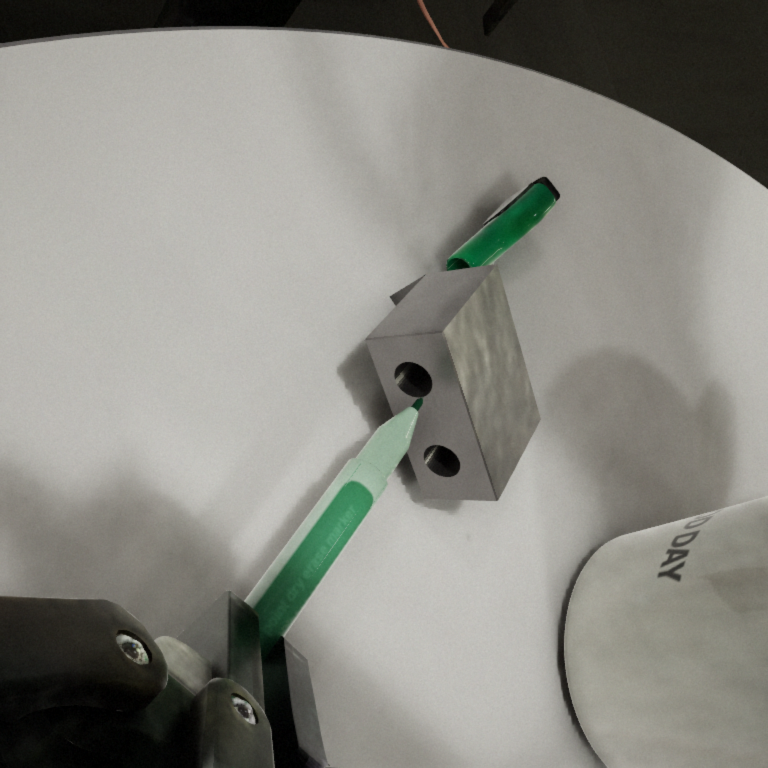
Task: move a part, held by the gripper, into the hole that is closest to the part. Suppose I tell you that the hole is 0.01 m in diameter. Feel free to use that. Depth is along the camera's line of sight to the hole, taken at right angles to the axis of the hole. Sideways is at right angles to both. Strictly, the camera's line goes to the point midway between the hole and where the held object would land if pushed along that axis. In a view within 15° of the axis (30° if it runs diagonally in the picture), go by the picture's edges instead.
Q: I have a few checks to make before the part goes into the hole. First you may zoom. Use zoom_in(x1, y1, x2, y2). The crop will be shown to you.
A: zoom_in(350, 320, 510, 480)
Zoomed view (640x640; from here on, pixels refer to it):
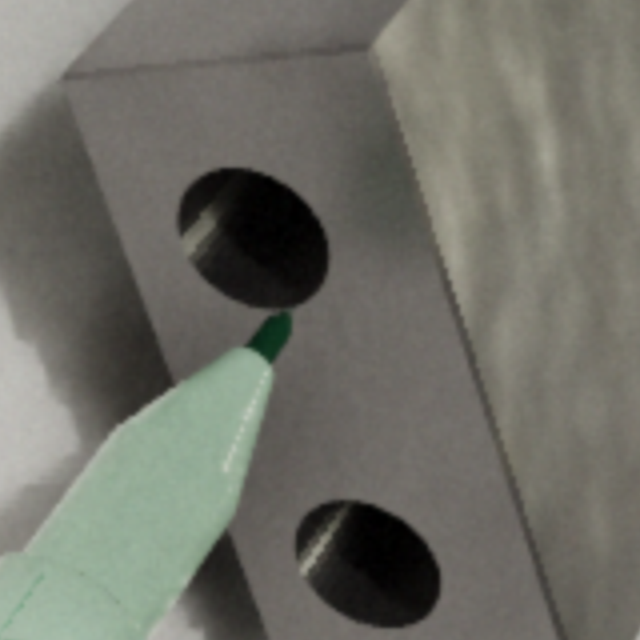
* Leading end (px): (294, 305)
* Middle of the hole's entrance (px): (252, 239)
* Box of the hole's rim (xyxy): [177, 168, 328, 309]
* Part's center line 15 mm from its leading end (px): (164, 487)
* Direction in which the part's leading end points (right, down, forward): [0.52, -0.68, 0.53]
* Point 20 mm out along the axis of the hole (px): (105, 425)
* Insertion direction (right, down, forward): [0.44, -0.52, 0.73]
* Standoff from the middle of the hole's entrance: 4.4 mm
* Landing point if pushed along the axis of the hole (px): (323, 265)

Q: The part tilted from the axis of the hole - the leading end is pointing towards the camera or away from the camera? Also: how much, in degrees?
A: 15° towards

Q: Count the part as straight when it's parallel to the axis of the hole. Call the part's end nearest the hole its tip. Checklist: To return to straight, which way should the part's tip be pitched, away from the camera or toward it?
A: The tip should be pitched 15° away from the camera.
